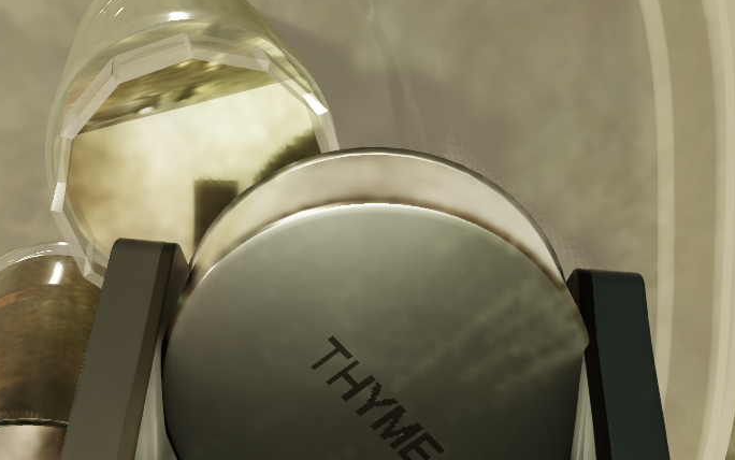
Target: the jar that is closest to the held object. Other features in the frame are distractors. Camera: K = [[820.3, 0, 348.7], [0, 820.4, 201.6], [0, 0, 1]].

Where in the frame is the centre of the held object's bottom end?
(373, 331)
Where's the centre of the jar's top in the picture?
(205, 193)
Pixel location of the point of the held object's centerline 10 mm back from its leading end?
(374, 380)
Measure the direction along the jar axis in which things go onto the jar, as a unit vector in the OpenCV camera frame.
[-0.24, -0.36, 0.90]
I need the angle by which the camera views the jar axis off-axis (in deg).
21
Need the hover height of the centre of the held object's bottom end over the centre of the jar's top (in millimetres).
21
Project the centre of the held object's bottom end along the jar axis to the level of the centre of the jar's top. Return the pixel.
(333, 256)
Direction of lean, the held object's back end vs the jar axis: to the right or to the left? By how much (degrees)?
14 deg left
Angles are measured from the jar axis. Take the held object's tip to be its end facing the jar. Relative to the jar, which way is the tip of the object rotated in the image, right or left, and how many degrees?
Right, 14 degrees
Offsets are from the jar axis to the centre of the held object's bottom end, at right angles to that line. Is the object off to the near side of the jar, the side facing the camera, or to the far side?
far
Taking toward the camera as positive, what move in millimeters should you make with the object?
15 mm
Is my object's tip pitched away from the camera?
Yes.
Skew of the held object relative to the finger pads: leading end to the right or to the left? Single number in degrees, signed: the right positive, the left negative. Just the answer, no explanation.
-2
